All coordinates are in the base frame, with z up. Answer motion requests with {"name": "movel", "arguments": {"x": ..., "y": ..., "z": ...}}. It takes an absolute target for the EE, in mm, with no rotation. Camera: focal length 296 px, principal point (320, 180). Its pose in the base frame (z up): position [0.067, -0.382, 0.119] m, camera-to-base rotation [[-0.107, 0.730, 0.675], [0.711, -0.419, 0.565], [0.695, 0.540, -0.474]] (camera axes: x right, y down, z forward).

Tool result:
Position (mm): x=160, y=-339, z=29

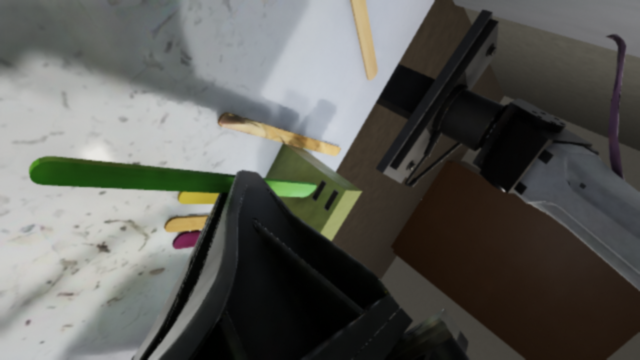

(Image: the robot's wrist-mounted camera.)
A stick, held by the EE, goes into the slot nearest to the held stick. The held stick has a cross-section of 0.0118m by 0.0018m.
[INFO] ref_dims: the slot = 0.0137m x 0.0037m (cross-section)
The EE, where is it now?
x=160, y=-339, z=29
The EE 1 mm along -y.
{"name": "movel", "arguments": {"x": 160, "y": -340, "z": 29}}
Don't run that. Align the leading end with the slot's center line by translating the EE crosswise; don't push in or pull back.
{"name": "movel", "arguments": {"x": 160, "y": -339, "z": 30}}
